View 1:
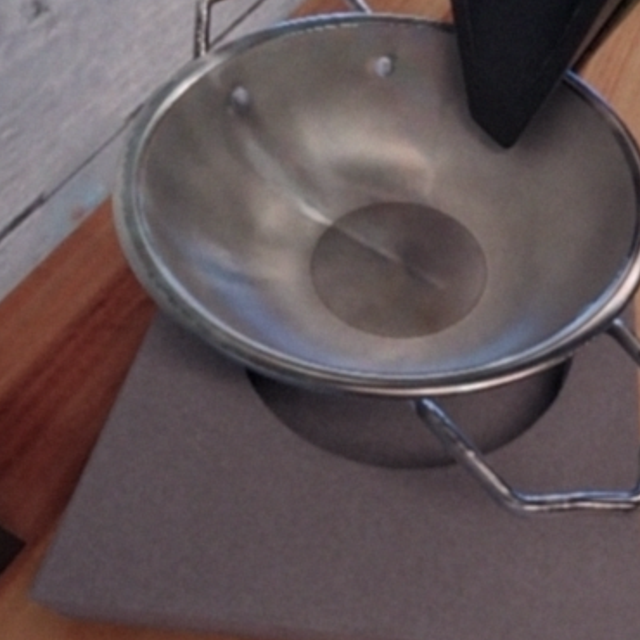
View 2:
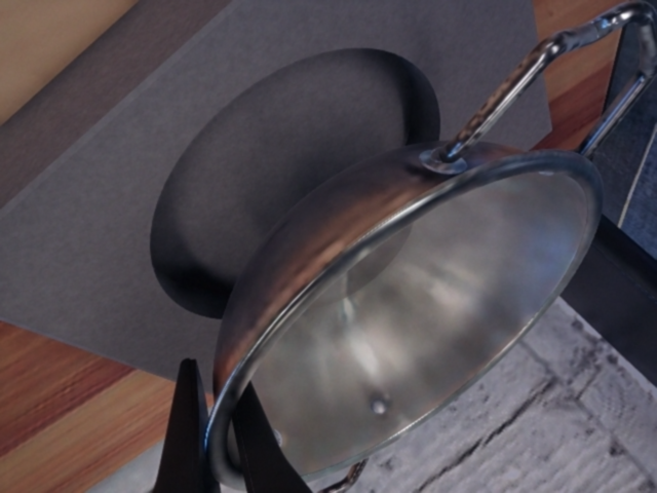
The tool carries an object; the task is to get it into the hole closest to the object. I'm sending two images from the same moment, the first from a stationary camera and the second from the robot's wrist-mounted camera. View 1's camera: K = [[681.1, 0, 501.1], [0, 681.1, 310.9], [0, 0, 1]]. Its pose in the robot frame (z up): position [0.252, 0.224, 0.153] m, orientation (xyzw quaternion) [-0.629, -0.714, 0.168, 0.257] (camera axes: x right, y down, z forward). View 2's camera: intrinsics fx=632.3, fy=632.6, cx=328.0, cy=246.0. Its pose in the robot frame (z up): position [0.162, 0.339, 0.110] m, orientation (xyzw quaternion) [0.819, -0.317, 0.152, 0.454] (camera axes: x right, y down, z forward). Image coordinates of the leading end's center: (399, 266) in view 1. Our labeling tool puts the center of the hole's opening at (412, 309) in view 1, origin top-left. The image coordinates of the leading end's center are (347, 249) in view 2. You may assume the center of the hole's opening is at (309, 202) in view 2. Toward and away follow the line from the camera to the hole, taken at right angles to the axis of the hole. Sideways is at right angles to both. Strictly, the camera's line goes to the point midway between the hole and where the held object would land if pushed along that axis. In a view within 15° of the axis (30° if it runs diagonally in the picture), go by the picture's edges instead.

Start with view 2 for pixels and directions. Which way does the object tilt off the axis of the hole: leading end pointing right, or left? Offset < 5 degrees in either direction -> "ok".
ok
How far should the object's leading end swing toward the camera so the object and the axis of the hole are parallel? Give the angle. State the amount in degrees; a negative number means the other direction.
0
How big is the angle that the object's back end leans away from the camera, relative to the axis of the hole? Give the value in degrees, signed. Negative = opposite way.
0
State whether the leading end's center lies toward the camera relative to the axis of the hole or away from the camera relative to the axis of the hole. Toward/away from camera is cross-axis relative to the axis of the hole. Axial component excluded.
away
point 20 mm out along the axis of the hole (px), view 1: (417, 256)
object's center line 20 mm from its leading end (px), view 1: (402, 202)
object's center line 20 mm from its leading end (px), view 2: (397, 310)
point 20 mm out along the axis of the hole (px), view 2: (355, 256)
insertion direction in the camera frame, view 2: [-0.54, -0.65, 0.54]
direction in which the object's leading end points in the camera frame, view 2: [-0.53, -0.66, 0.54]
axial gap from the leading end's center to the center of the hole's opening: 15 mm
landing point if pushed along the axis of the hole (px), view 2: (314, 210)
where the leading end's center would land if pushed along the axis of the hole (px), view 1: (396, 305)
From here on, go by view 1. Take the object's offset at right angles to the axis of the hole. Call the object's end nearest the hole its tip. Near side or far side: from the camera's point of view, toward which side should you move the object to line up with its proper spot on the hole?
Near side
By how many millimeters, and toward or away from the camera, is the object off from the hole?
1 mm away from the camera.
